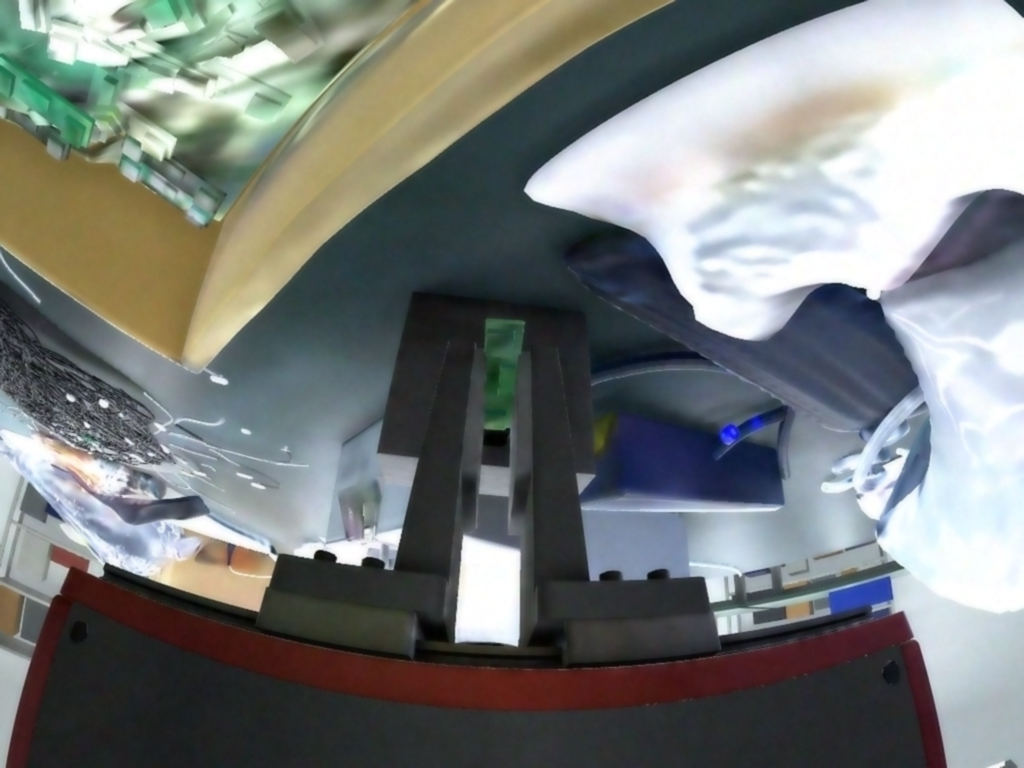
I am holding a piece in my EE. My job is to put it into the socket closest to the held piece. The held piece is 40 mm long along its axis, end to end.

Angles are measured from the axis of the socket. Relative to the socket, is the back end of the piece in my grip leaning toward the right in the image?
No
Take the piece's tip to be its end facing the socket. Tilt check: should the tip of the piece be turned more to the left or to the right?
left
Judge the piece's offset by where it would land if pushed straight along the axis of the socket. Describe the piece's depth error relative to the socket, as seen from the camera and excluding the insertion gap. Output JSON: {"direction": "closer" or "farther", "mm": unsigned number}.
{"direction": "closer", "mm": 3.3}
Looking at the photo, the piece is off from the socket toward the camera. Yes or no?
Yes
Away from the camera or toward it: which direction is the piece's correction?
Away from the camera.
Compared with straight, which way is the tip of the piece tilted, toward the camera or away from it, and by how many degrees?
Toward the camera, 8°
